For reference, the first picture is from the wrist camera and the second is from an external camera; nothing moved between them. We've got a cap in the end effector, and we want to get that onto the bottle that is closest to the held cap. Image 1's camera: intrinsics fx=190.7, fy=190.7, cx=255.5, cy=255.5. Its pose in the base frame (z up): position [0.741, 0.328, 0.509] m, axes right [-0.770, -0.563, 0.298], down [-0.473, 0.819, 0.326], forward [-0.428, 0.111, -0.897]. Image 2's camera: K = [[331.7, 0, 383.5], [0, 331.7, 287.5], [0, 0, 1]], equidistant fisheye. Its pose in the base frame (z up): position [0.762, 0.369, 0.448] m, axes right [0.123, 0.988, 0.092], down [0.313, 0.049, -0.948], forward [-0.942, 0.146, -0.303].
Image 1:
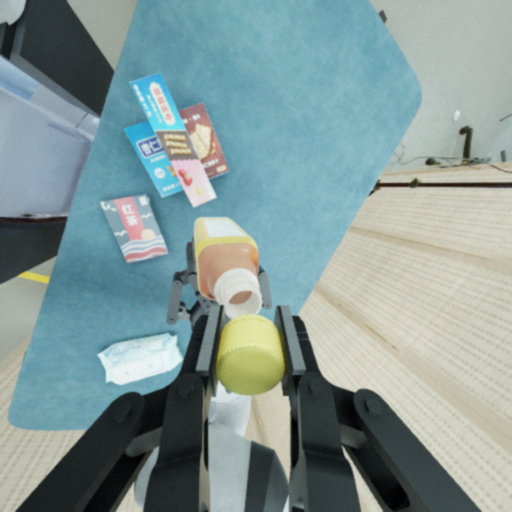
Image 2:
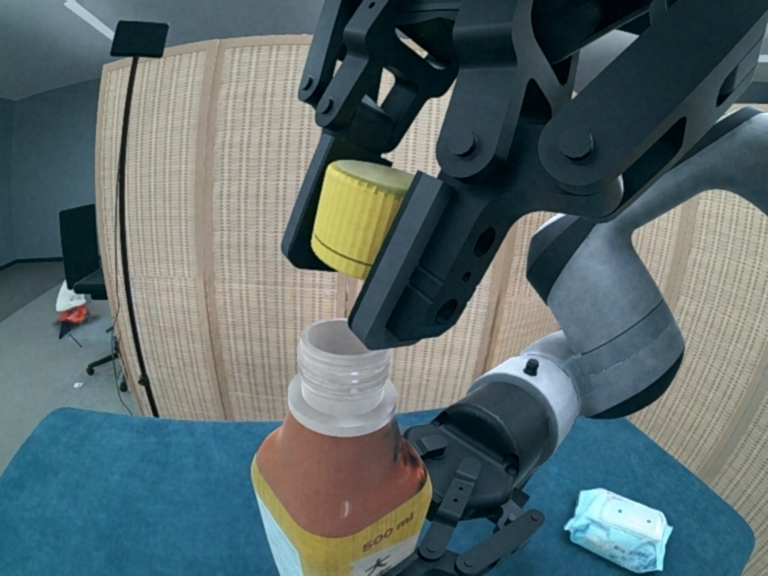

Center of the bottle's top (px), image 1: (244,305)
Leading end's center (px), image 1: (250,337)
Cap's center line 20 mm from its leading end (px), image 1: (250,370)
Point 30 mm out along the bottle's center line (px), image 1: (258,338)
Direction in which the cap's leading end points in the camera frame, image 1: [-0.04, -0.33, 0.94]
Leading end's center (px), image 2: (369,254)
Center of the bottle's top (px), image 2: (345,335)
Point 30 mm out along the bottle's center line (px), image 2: (352,227)
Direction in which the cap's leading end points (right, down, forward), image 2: [-0.26, 0.84, 0.47]
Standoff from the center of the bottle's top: 23.3 mm
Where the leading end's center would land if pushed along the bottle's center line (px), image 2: (363,335)
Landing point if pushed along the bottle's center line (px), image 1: (240,311)
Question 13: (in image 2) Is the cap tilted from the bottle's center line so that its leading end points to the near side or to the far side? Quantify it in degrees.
Far side, 12 degrees
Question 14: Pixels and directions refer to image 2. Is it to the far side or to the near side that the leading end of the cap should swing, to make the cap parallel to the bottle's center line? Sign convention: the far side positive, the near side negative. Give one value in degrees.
-12
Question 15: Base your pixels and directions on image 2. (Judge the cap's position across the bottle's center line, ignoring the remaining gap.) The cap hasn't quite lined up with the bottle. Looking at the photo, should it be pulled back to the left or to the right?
It should be pulled back to the left.
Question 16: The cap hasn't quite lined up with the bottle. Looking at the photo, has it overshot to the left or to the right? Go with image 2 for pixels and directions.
It has overshot to the right.
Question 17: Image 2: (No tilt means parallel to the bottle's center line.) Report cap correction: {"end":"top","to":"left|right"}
{"end":"top","to":"left"}
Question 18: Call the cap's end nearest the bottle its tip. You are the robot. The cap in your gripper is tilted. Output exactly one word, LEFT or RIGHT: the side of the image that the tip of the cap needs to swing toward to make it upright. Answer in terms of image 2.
RIGHT
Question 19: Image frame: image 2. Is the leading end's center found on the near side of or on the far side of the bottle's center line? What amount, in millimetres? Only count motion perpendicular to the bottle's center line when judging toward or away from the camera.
Far side, 0.9 mm
